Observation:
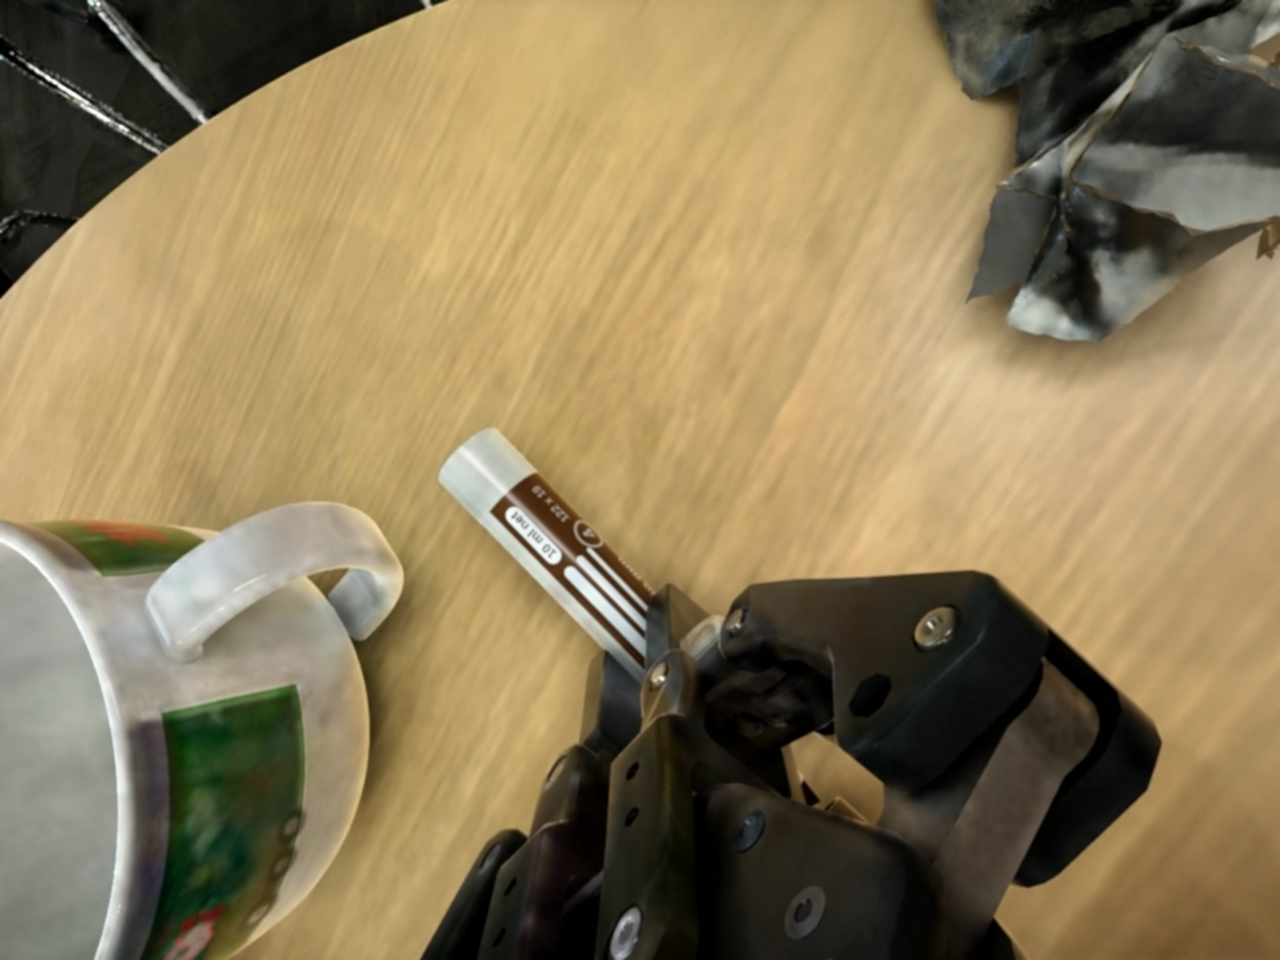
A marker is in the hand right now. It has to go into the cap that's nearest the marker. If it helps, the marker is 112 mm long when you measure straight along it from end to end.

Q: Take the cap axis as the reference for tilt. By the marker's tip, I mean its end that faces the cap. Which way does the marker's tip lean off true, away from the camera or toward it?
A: Away
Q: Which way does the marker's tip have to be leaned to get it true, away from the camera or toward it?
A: Toward
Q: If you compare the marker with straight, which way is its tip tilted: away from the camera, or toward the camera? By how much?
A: Away from the camera, 13 degrees
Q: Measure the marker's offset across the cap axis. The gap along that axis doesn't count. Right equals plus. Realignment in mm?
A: -2.1 mm
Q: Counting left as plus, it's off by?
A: -2.1 mm
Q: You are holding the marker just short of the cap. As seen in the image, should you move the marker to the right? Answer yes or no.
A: No
